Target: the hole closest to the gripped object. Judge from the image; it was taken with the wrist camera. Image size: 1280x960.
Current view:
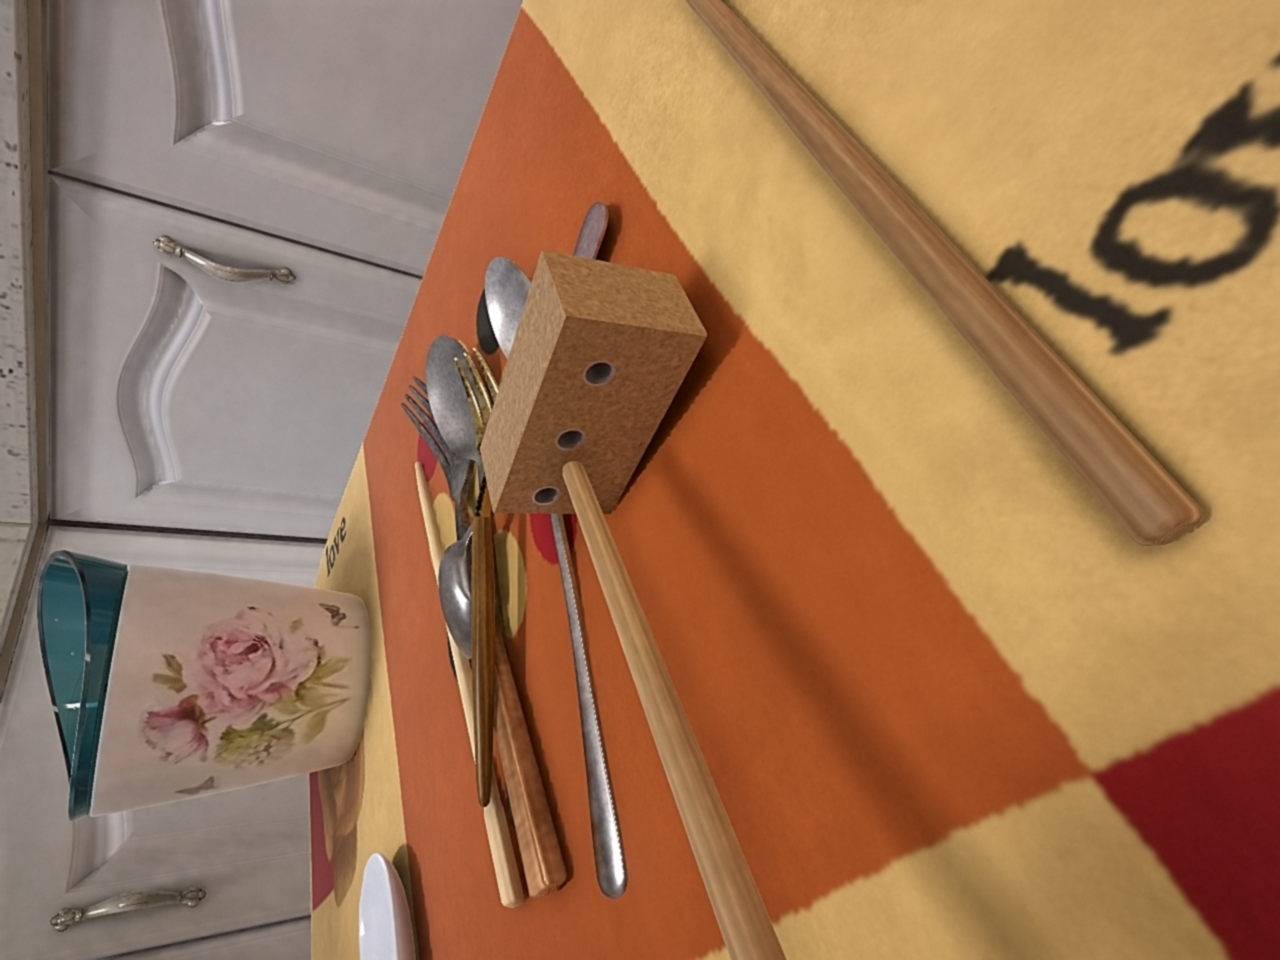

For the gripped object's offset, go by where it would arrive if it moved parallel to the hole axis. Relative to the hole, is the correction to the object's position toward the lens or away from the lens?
Toward the lens

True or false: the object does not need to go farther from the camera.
True

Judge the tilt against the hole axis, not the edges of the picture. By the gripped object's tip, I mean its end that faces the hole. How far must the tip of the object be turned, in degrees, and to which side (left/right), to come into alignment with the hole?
2 degrees, right

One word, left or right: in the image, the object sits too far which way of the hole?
left

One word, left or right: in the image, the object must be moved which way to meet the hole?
right

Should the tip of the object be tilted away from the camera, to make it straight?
No

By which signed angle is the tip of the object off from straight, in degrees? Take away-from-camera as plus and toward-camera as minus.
+11°
